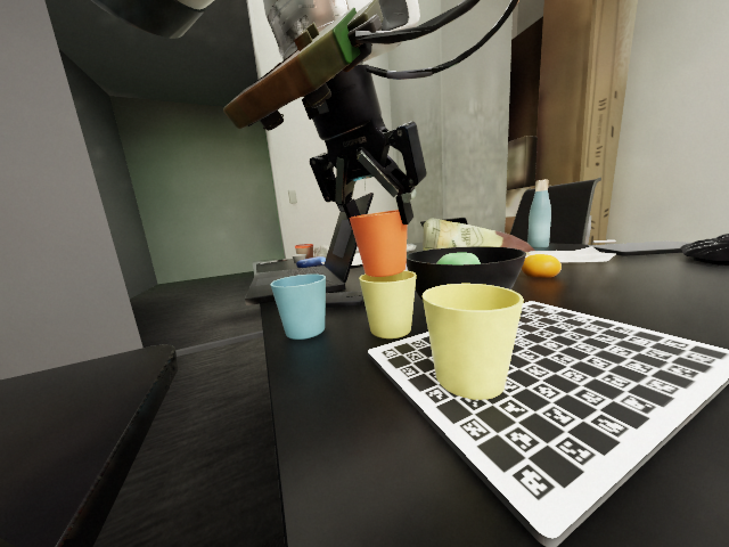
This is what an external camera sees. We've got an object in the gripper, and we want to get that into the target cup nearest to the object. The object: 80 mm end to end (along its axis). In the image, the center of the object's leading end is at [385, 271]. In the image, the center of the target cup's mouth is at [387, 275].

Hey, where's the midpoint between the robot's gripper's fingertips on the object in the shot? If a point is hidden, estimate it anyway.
[383, 230]

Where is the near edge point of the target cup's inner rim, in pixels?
[387, 282]

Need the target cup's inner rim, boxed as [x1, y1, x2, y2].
[361, 270, 414, 282]

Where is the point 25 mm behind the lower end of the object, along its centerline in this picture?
[383, 253]

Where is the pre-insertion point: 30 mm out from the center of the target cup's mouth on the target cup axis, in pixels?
[385, 254]

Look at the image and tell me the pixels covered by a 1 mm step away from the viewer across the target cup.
0.2

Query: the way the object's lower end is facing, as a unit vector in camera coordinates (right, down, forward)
[0.14, 0.95, 0.26]

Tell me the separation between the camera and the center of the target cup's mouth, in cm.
33.9 cm

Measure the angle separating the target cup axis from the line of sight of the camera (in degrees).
78°

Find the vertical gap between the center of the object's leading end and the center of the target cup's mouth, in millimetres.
4 mm

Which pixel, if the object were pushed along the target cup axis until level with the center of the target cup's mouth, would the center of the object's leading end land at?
[385, 274]

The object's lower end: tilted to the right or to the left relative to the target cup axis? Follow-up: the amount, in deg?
right, 3°

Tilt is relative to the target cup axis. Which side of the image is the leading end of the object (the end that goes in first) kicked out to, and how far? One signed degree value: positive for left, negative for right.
-3°

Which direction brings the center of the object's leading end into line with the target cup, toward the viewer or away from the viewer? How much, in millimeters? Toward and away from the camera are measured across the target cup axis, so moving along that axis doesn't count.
Unclear from this view: somewhere between 24 mm toward and 6 mm away. A closer look or another angle would help.

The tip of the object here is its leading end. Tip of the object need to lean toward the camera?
Yes
